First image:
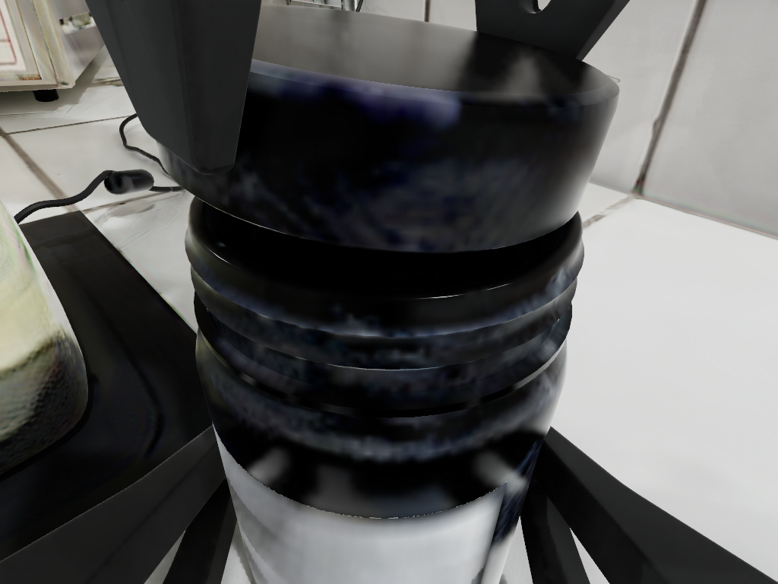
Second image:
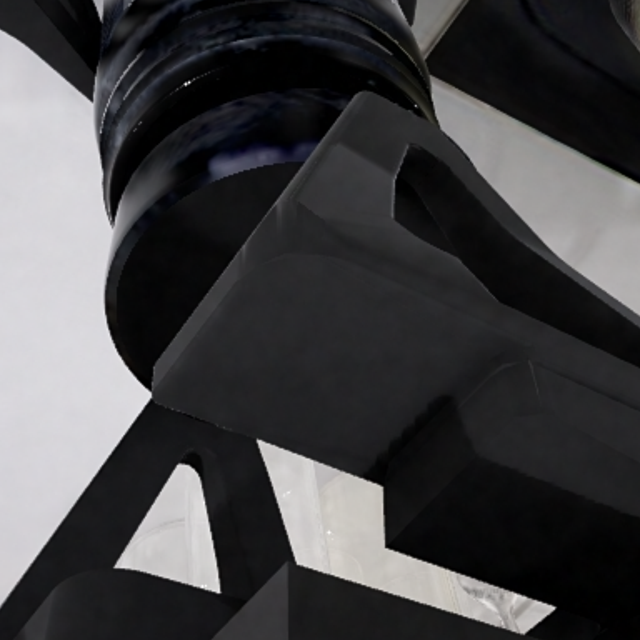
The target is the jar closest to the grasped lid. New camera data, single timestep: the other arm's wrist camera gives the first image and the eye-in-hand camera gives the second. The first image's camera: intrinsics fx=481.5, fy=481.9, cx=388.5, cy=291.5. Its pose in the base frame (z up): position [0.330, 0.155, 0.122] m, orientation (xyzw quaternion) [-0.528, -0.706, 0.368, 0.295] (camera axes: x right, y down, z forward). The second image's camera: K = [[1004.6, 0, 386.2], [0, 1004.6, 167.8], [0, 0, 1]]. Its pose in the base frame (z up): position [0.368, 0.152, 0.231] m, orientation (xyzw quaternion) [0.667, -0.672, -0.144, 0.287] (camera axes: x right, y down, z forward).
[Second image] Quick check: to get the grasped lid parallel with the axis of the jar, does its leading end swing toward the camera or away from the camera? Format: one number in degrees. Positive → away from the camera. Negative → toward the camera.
-1

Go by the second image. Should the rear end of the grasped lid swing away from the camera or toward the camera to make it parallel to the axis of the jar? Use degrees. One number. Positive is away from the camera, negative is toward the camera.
1

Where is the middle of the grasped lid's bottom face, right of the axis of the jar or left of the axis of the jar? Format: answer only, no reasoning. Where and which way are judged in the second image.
right

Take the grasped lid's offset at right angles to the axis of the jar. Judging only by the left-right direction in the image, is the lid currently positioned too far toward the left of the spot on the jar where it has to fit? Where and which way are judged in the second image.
No

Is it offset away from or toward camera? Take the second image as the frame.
Away
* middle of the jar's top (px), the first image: (385, 192)
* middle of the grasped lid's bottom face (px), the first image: (377, 152)
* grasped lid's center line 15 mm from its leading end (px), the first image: (388, 51)
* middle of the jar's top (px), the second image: (283, 200)
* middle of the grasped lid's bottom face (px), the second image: (307, 246)
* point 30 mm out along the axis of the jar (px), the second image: (305, 322)
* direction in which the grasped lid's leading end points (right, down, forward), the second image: [-0.09, -0.58, 0.81]
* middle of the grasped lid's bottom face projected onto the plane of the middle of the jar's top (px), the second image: (304, 233)
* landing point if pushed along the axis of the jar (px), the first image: (376, 173)

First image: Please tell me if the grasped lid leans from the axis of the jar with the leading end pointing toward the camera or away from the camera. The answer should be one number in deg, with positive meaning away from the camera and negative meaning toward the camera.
1

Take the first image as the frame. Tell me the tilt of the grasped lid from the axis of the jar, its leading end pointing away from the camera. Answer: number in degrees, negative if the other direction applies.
1

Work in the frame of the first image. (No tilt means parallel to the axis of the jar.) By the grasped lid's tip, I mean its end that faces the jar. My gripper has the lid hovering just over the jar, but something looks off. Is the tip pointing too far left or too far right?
Too far left.

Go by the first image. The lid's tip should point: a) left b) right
b
